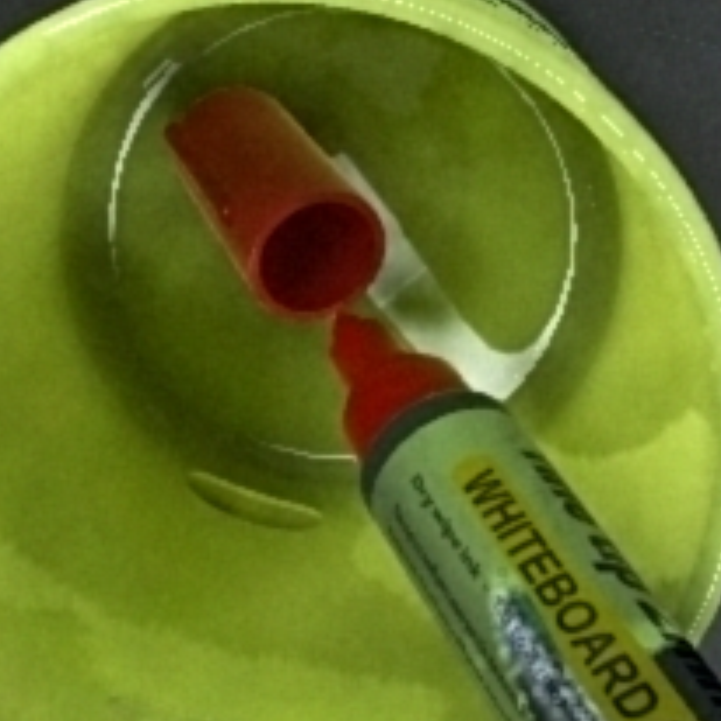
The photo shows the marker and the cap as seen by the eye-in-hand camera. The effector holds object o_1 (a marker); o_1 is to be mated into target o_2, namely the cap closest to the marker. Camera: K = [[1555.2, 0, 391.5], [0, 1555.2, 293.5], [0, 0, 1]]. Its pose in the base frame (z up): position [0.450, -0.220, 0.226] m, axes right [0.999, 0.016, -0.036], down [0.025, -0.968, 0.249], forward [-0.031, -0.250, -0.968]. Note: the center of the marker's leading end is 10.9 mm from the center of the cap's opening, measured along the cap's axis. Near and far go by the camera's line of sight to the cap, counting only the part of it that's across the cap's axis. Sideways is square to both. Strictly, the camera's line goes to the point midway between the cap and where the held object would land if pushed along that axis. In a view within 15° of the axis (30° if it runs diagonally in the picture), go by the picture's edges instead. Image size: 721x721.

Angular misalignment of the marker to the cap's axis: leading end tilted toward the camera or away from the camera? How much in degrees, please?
Toward, 2°
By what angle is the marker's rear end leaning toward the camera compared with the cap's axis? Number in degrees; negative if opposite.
-2
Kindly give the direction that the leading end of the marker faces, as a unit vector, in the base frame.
[-0.44, 0.32, -0.84]
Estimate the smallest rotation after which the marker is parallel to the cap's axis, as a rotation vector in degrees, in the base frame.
[-2, 0, 1]
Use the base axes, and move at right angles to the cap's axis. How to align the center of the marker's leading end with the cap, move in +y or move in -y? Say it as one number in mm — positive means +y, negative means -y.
1.7
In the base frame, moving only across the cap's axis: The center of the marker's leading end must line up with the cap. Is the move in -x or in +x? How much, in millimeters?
+x, 1.5 mm
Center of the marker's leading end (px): (339, 316)
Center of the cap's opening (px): (319, 257)
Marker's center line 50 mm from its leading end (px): (543, 610)
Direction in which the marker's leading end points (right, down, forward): [-0.40, -0.53, 0.75]
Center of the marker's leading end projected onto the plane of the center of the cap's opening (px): (306, 271)
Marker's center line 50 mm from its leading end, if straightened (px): (543, 593)
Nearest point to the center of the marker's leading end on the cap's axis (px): (352, 302)
